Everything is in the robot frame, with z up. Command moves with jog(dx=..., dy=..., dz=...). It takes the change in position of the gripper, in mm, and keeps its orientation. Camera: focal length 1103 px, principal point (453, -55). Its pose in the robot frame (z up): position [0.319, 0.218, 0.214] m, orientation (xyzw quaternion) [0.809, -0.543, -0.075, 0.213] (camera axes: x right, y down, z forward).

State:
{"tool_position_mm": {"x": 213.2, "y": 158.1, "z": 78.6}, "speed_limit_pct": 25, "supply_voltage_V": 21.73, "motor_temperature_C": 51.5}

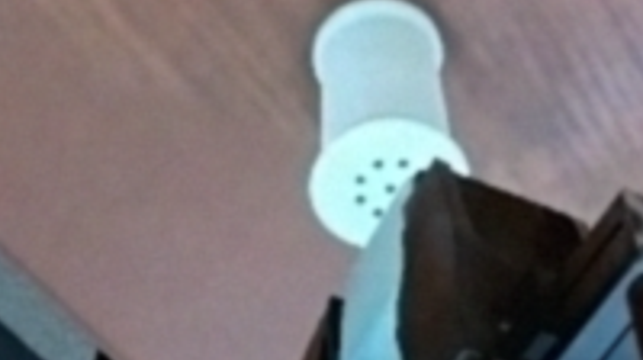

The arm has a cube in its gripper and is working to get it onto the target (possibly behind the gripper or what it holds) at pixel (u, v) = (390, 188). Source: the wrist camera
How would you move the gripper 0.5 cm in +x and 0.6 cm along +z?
jog(dx=5.0, dy=0.0, dz=6.0)
